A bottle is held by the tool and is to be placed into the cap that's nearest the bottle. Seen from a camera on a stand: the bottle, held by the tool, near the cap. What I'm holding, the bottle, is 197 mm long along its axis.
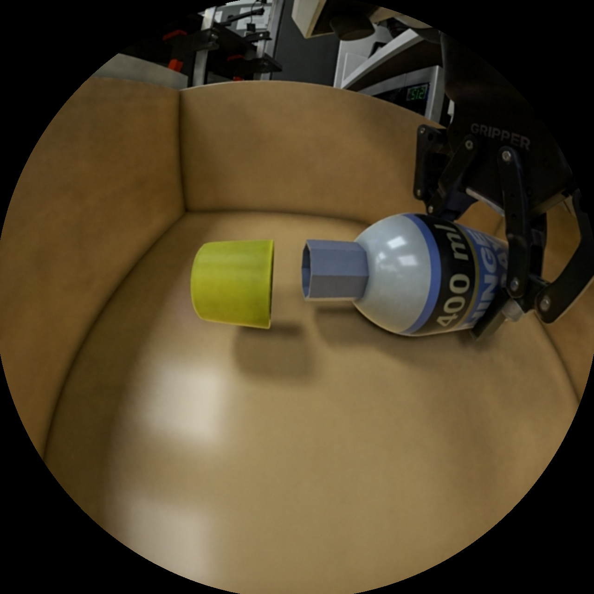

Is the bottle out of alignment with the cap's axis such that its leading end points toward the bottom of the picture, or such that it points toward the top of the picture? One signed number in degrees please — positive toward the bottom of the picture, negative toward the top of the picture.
3

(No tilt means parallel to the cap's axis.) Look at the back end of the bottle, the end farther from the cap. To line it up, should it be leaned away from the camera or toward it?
Toward it

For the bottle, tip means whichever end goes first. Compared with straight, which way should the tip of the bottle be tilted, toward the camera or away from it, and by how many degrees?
Away from the camera, 2°
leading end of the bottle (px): [305, 270]
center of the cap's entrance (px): [271, 284]
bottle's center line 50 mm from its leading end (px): [399, 273]
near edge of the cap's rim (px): [270, 286]
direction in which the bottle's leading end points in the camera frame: [-0.99, 0.01, -0.12]
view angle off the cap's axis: 89°
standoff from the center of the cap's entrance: 15 mm
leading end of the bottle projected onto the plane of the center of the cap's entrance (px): [273, 268]
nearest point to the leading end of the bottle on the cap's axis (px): [309, 286]
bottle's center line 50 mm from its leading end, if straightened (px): [400, 279]
